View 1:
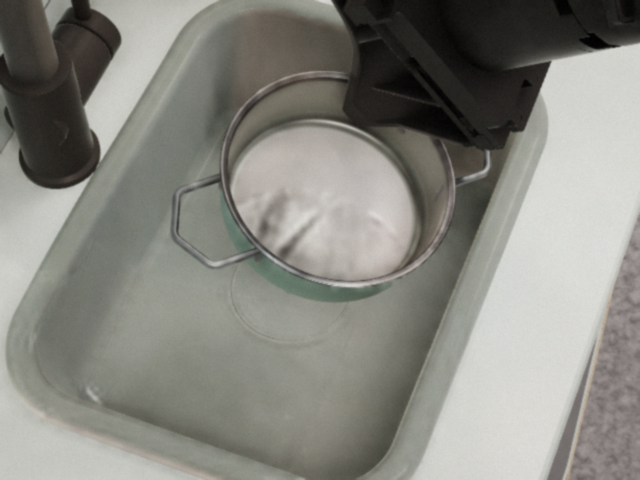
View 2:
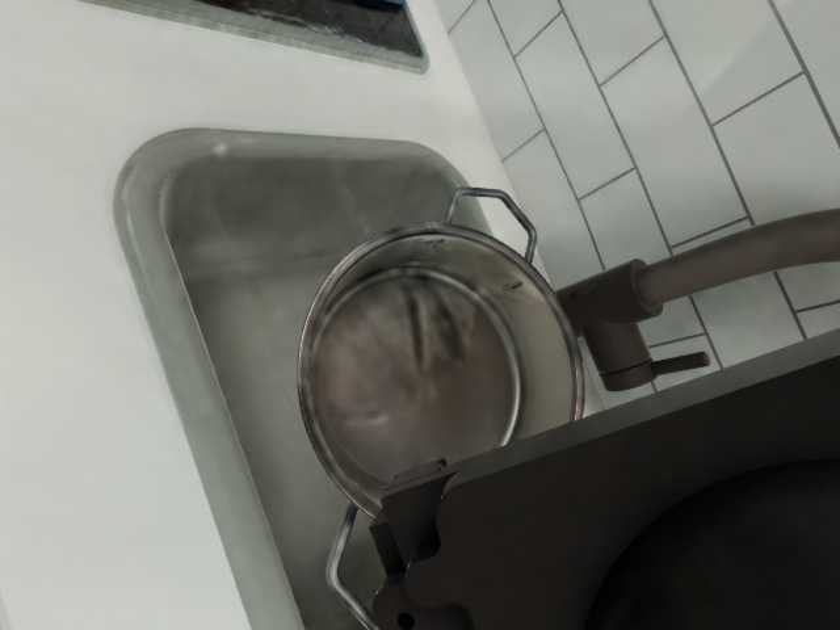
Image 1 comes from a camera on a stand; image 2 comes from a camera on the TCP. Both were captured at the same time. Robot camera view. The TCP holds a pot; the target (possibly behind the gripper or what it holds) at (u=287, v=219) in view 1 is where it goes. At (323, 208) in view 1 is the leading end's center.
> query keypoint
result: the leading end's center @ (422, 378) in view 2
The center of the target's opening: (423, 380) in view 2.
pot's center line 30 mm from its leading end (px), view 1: (339, 176)
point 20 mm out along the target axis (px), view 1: (284, 194)
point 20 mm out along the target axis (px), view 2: (453, 371)
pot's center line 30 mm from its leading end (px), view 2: (459, 368)
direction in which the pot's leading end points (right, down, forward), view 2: [-0.38, 0.23, 0.89]
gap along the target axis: 22.8 mm
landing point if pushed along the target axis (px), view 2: (388, 388)
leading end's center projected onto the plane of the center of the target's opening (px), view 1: (325, 237)

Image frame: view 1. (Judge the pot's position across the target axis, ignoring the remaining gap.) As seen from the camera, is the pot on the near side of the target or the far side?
near

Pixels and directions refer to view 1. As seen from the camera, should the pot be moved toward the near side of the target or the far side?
far

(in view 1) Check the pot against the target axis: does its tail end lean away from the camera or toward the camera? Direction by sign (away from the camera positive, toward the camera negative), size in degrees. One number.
-7.6

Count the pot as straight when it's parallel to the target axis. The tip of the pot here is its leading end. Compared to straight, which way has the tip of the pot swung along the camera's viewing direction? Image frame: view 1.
Away from the camera

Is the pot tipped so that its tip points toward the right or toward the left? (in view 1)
Its tip points toward the left.

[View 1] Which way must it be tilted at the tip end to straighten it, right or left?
right

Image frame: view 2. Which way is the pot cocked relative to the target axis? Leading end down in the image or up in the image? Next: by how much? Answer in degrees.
up, 1.0 degrees
